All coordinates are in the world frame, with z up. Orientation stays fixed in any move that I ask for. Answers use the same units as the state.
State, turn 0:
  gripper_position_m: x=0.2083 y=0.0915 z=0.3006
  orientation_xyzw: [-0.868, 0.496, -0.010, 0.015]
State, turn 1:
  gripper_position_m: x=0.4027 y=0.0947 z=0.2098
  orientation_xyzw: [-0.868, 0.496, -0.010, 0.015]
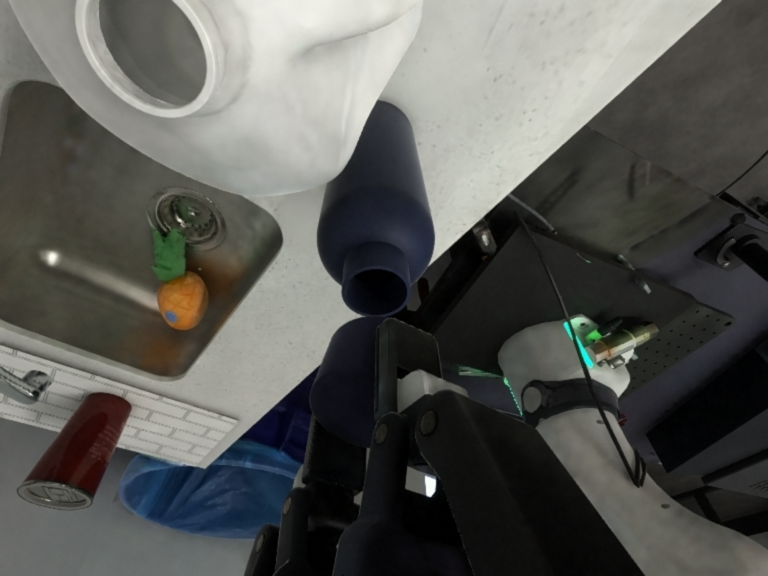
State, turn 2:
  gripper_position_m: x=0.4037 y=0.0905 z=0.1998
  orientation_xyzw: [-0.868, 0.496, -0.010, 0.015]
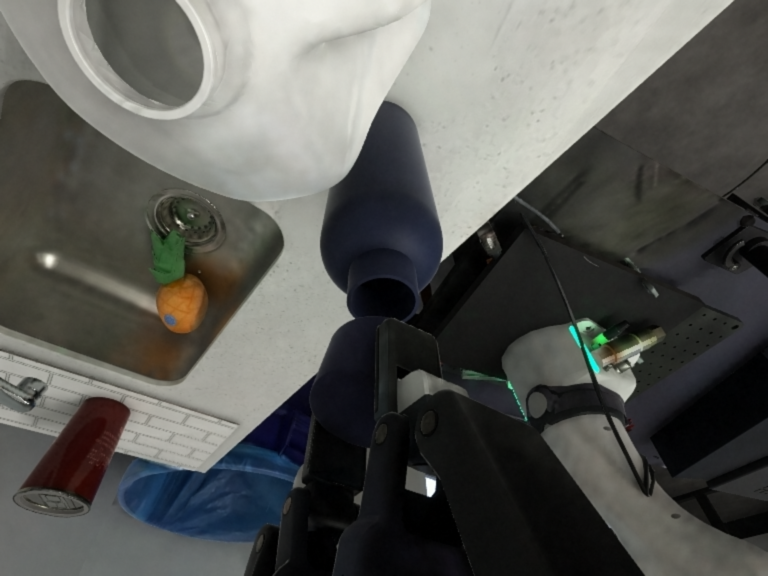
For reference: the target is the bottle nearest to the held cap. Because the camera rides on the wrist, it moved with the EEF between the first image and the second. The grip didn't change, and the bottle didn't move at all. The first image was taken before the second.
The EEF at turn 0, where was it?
x=0.2083 y=0.0915 z=0.3006
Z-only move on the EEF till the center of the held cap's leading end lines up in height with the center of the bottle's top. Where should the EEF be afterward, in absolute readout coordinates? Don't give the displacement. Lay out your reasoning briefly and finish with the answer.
Now at x=0.4037 y=0.0905 z=0.1998
Move by x=0.0000 y=0.0000 z=-0.0421
x: 0.4037 + 0.0000 = 0.4037
y: 0.0905 + 0.0000 = 0.0905
z: 0.1998 - 0.0421 = 0.1577
=> x=0.4037 y=0.0905 z=0.1577
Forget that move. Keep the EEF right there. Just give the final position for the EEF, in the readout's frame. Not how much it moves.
x=0.4037 y=0.0905 z=0.1998
